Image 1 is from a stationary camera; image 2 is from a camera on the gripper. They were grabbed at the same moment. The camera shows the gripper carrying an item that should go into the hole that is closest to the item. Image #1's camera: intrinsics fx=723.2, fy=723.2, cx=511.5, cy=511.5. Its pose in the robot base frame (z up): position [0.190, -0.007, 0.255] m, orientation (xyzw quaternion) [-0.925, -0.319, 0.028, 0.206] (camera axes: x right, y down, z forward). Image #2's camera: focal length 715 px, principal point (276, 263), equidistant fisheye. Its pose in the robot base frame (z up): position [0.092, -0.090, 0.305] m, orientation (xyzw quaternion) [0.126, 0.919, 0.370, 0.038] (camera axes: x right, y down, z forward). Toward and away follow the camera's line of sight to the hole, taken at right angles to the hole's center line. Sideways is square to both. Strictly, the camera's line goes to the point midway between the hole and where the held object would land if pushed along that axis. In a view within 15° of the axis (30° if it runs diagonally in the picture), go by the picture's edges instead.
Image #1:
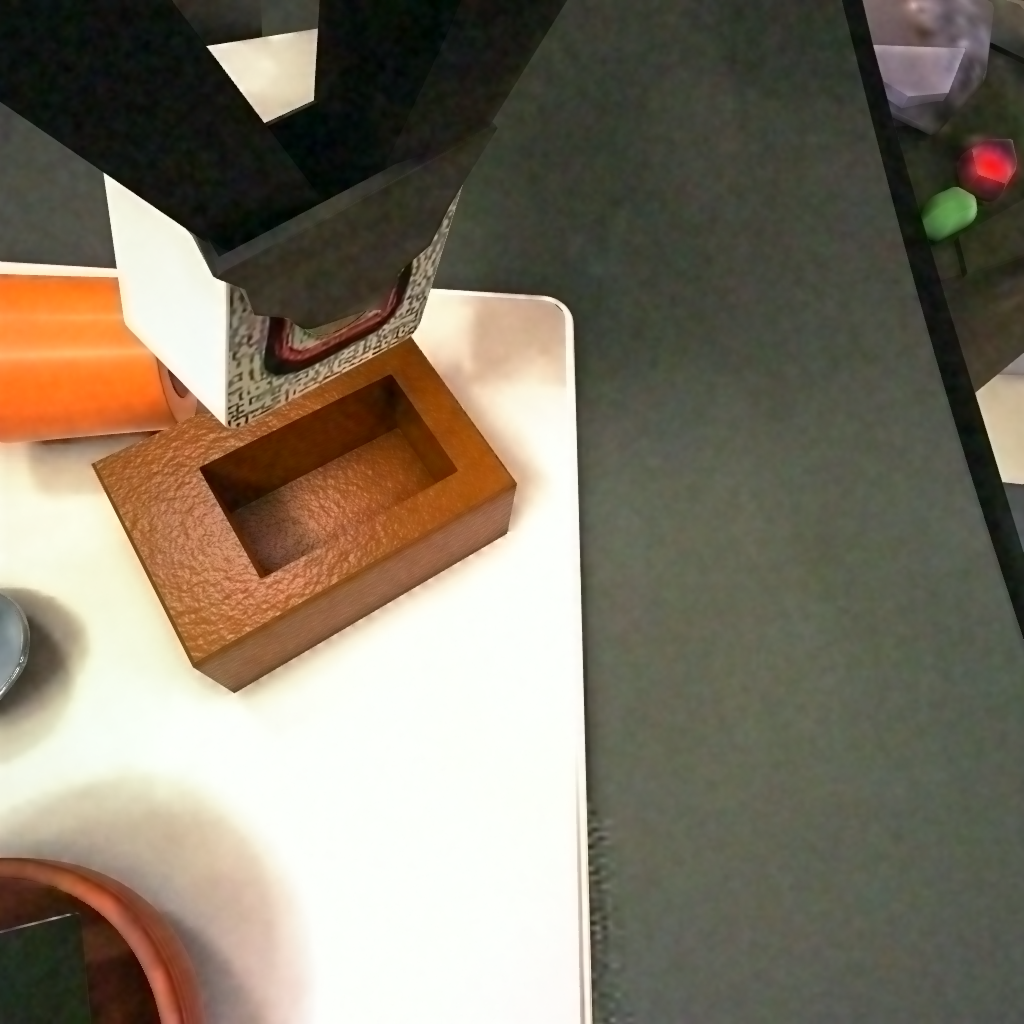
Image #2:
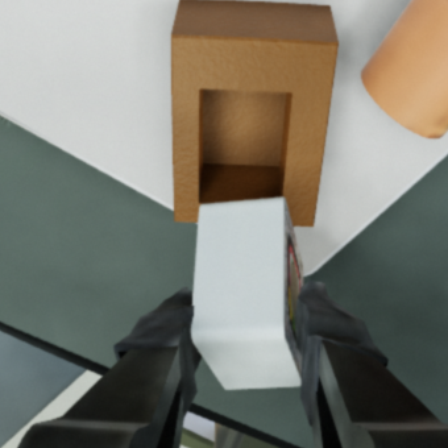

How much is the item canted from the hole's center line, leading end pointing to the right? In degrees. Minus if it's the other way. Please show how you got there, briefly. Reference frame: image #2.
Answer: Leading end at (255, 234)
30 mm back along its center line: (252, 338)
If it were straight, that would be at (255, 319)
The difference has a component of 2.3 px to the left
At about 4.16 px/mm, that's 2.3 / 4.16 = 0.6 mm
Its tail end leans asin(0.6 / 30) = 1° that way, so its leading end points to the right
Answer: 1
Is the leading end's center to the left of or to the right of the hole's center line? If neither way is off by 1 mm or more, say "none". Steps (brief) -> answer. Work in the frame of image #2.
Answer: Leading end at (255, 234), hole at (242, 150)
Gap along the axis ≈ 37.9 mm
Pushed straight in, it lands at (255, 152)
Its miss has a component of 12.4 px to the right
Scale that way ≈ 3.27 px/mm
Offset = 12.4 / 3.27 = 3.8 mm
Answer: right
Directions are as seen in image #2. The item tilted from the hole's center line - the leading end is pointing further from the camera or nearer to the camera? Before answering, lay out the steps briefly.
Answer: If it were straight, the item would be seen about 41° from end-on
It's seen about 58° from end-on
Its tail end leans 58 - 41 = 17° further from the camera, so its leading end points nearer to the camera
Answer: nearer
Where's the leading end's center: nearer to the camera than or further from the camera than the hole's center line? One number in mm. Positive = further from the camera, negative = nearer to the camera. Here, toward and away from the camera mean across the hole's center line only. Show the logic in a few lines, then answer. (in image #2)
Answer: Image #2: leading end at (255, 234), hole at (242, 150)
Image #1: leading end at (283, 334), hole at (330, 469)
Let g be the gap along the axis, d the offset away from image #2's camera, and s the offset to the right in image #2
s ≈ 3.8 mm
In image #2 it looks 22.1 mm out along the axis: 0.57 g + 0.82 d - 0.01 s = 22.1
In image #1 it looks -0.3 mm across the axis (right is positive): 0.97 d - 0.25 s = -0.3
Solving: g = 37.9 mm, d = 0.7 mm
Answer: 0.7
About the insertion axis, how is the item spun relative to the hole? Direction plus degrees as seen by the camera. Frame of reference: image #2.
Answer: CCW 13°
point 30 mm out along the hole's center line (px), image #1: (302, 384)
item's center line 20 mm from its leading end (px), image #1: (295, 224)
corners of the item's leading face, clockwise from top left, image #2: (199, 200), (284, 192), (303, 264), (230, 269)
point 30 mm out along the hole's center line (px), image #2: (241, 213)
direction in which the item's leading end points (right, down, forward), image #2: [0.01, -0.87, 0.49]
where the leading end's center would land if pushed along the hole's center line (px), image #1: (323, 453)
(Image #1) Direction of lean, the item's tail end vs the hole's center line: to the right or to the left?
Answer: right
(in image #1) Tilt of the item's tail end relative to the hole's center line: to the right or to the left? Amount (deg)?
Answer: 17 degrees right
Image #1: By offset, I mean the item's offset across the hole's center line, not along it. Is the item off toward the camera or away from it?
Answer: away
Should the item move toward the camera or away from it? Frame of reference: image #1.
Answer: toward
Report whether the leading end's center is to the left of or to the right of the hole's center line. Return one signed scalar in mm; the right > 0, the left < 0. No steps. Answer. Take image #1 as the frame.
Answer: -0.3
